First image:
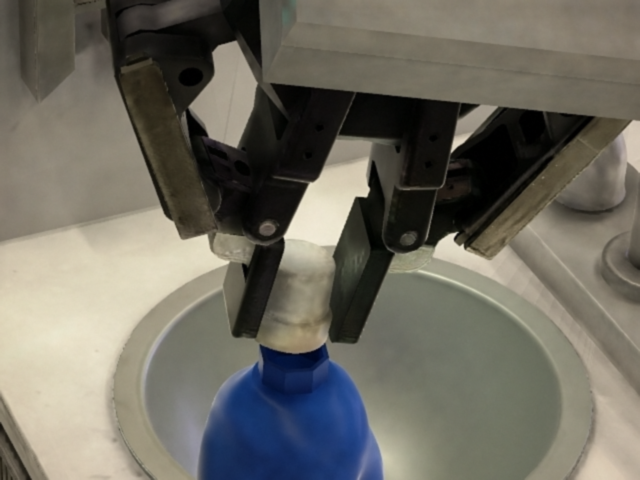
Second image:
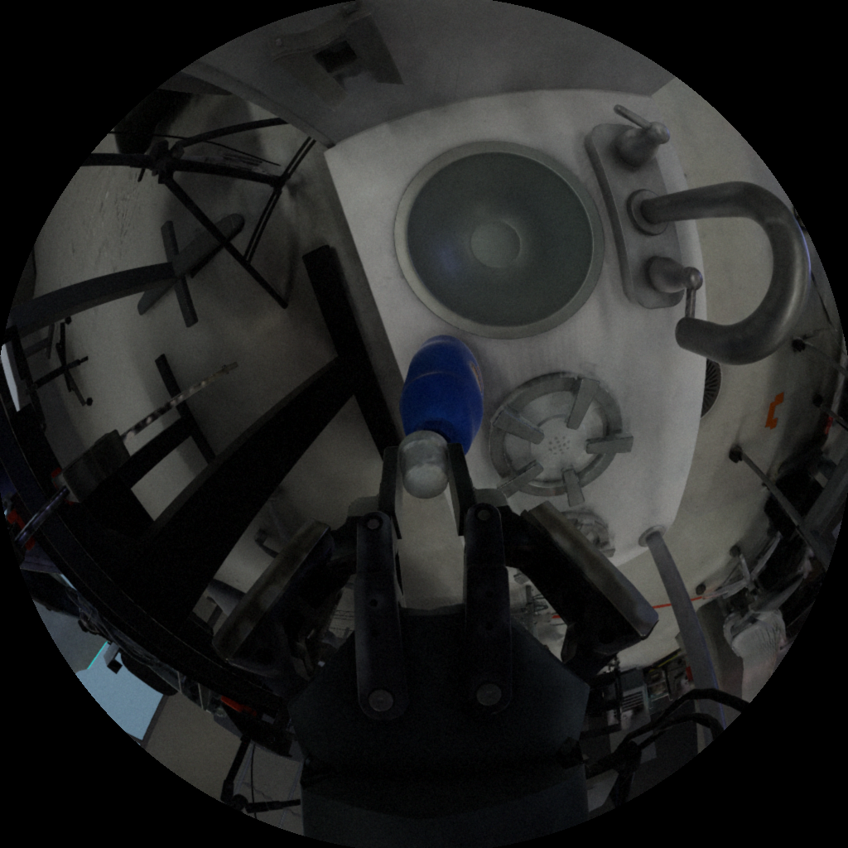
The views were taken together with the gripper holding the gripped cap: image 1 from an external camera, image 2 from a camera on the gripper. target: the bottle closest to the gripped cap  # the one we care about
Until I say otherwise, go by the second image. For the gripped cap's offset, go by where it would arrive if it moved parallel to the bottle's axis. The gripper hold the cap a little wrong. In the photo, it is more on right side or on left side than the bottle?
Left side
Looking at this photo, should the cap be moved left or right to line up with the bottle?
It should be moved right.
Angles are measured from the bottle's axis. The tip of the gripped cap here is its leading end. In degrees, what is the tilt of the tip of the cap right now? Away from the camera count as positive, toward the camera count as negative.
+3.7°
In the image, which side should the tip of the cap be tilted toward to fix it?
Right
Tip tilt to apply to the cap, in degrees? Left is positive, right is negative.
-10.7°
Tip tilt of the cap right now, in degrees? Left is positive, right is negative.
+10.7°
